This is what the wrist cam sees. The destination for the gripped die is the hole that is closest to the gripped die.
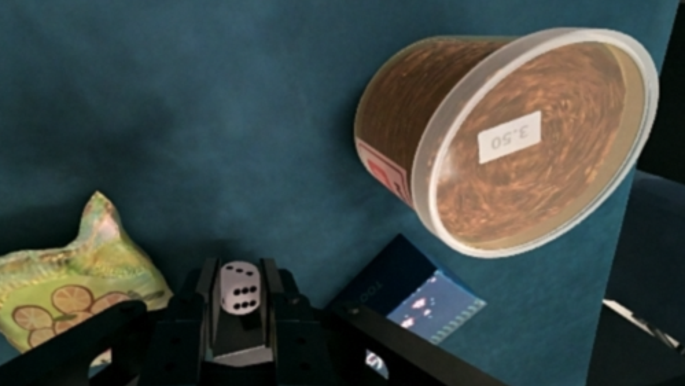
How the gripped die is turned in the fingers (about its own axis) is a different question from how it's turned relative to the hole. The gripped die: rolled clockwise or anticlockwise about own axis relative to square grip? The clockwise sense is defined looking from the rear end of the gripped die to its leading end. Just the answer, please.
Anticlockwise
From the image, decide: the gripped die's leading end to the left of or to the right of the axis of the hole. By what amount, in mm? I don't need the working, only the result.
9 mm left
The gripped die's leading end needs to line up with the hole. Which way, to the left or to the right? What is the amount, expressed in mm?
9 mm right
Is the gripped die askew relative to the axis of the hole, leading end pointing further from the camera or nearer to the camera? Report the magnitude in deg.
9° nearer
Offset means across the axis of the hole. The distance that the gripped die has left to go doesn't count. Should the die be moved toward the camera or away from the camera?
away from the camera
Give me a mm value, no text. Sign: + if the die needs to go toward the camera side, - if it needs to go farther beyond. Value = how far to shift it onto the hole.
-4
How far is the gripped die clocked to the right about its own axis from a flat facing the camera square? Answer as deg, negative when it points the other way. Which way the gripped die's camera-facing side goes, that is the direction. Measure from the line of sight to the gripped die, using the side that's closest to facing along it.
17
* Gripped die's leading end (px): x=239, y=302
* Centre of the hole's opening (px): x=256, y=312
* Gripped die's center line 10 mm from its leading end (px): x=239, y=284
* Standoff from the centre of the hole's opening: 10 mm
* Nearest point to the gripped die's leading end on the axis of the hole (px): x=257, y=297
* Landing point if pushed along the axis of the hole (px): x=239, y=318
